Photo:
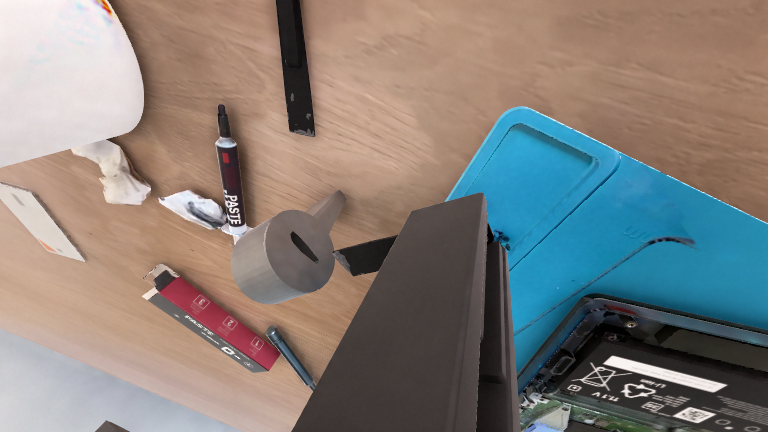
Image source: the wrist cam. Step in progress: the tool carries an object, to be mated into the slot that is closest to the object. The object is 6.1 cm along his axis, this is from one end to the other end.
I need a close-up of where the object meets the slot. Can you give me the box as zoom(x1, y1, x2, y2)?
zoom(220, 210, 360, 350)
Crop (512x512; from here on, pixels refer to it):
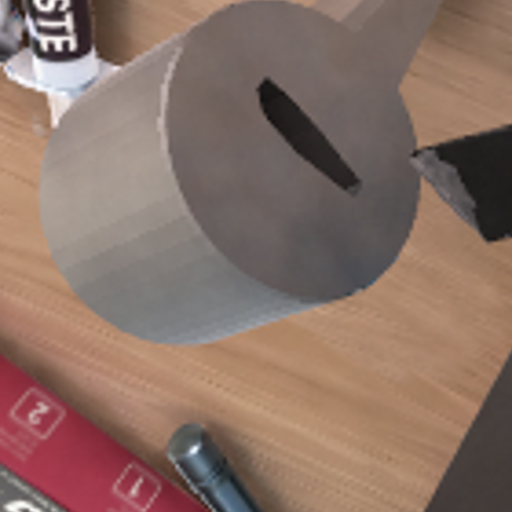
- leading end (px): (442, 199)
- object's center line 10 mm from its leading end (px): (510, 184)
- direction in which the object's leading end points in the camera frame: [-0.83, 0.26, 0.50]
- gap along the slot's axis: 13.3 mm
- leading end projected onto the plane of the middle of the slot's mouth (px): (363, 229)
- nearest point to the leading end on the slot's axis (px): (386, 106)
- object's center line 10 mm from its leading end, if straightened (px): (508, 174)
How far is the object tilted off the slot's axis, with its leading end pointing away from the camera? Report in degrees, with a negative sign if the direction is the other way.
2
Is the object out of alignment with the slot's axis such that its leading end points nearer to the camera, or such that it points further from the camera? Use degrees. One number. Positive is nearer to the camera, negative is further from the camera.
-2
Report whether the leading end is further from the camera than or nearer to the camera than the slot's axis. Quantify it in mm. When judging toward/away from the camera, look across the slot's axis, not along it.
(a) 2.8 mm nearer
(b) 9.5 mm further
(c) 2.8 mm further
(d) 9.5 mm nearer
c
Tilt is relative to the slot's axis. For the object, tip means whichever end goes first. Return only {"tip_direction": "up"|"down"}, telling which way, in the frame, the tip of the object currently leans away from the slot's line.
{"tip_direction": "up"}
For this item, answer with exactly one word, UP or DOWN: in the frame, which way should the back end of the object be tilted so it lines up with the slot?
UP
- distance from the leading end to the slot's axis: 12.6 mm
